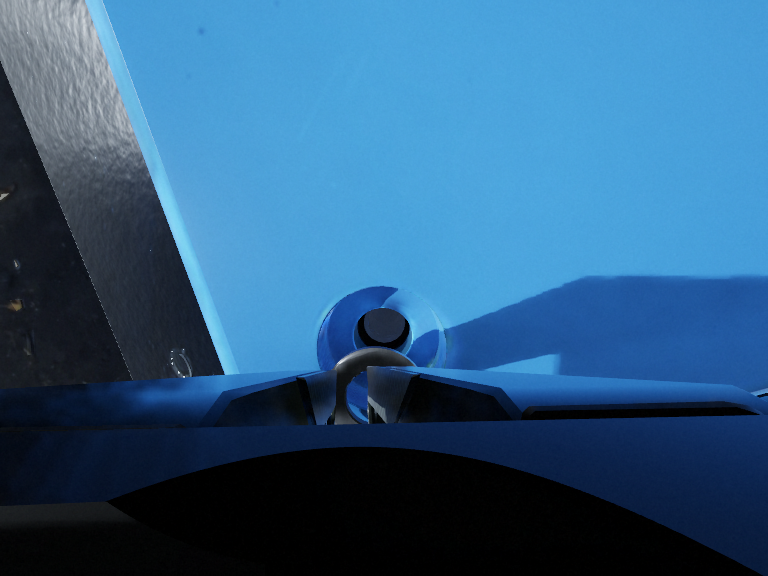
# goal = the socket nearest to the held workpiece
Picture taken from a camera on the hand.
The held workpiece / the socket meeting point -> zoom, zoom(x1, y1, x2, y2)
zoom(190, 216, 550, 576)
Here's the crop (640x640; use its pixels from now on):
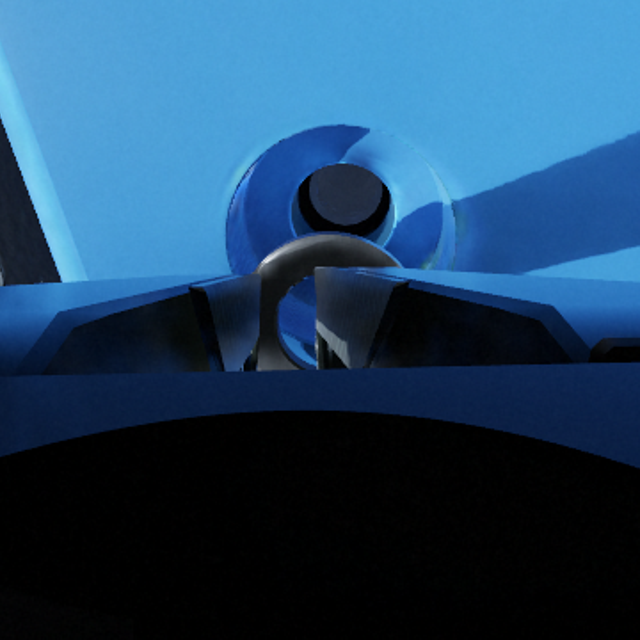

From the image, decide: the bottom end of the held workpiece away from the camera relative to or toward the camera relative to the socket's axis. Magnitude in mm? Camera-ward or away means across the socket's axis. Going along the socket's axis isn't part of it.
away, 11.5 mm

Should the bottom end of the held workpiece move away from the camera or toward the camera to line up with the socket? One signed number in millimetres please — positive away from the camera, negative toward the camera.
-11.5

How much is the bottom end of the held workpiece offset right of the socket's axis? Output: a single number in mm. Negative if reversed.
-0.7

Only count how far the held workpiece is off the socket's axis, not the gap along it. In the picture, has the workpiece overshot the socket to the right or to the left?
It has overshot to the left.

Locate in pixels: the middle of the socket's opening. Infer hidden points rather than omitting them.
[341, 239]

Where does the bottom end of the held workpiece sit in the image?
[330, 318]

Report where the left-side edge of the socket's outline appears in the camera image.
[226, 229]

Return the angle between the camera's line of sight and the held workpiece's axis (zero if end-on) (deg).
26 deg

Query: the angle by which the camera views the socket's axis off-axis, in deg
18 deg

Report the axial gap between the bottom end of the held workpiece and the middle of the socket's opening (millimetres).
6.5 mm

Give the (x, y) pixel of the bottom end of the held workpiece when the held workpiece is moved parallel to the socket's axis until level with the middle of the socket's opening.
[331, 301]

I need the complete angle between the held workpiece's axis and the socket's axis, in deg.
1 deg
